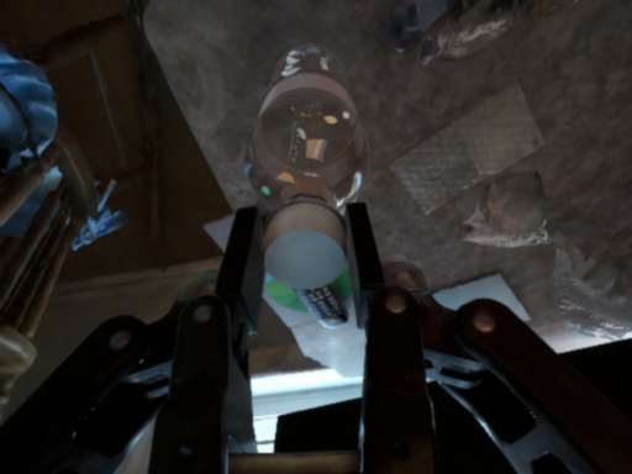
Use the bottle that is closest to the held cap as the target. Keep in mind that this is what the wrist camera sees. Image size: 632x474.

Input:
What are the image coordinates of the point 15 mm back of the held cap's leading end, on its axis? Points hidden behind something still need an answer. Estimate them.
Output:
(304, 261)
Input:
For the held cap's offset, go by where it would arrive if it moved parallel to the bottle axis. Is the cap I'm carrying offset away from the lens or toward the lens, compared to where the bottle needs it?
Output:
It's offset toward the lens.
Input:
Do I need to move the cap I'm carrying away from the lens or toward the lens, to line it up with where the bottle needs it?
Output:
I need to move it away from the lens.
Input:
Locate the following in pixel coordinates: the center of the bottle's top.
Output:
(305, 218)
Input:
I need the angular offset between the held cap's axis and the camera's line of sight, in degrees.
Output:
38 degrees
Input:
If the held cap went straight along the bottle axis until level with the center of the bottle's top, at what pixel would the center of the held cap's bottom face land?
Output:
(306, 211)
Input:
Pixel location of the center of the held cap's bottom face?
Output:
(305, 232)
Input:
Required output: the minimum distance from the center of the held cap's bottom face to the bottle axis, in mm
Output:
3.2 mm
